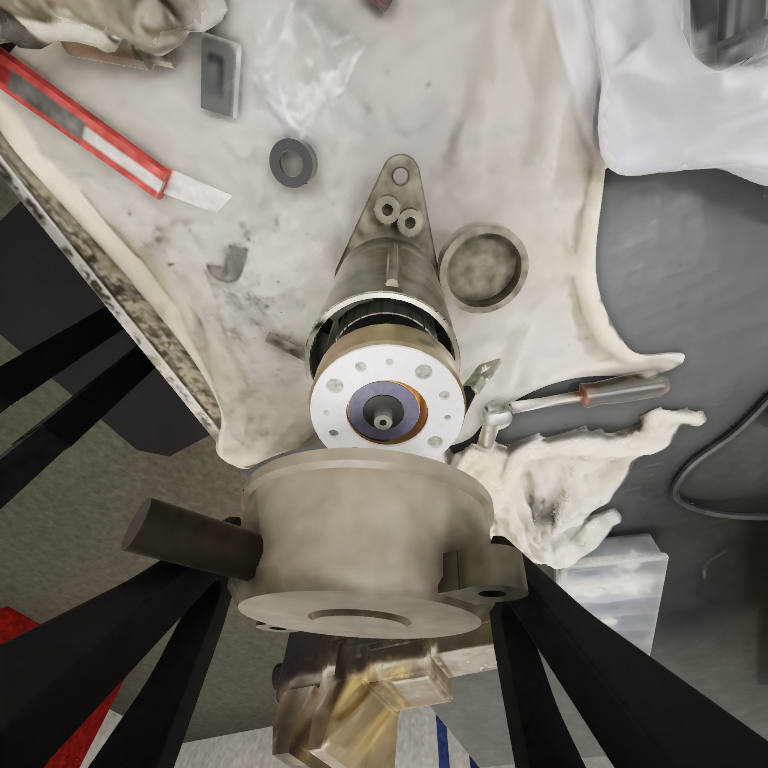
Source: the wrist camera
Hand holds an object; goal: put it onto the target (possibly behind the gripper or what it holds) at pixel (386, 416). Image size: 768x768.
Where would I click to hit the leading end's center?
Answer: [368, 510]
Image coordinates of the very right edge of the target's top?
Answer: [464, 421]
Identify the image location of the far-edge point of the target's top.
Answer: [382, 472]
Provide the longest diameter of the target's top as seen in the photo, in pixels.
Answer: 156 px
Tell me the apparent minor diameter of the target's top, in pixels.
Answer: 125 px
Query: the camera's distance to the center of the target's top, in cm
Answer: 13.4 cm
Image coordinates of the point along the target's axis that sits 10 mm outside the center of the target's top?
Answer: [386, 435]
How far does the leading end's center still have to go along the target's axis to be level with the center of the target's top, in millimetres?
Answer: 31.3 mm
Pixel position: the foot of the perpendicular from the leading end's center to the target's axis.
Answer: [383, 485]
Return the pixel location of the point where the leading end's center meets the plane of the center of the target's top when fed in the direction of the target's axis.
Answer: [374, 439]
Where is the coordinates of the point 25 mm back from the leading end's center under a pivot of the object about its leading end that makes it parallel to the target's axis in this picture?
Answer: [360, 597]
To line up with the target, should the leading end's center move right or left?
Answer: Right
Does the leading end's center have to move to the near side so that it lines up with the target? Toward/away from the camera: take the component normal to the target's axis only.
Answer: Yes
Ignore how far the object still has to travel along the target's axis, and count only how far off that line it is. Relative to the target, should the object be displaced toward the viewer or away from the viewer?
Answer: Toward the viewer
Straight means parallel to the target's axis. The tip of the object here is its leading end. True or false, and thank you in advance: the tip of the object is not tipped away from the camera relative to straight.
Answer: True
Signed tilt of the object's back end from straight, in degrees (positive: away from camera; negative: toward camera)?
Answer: +18°
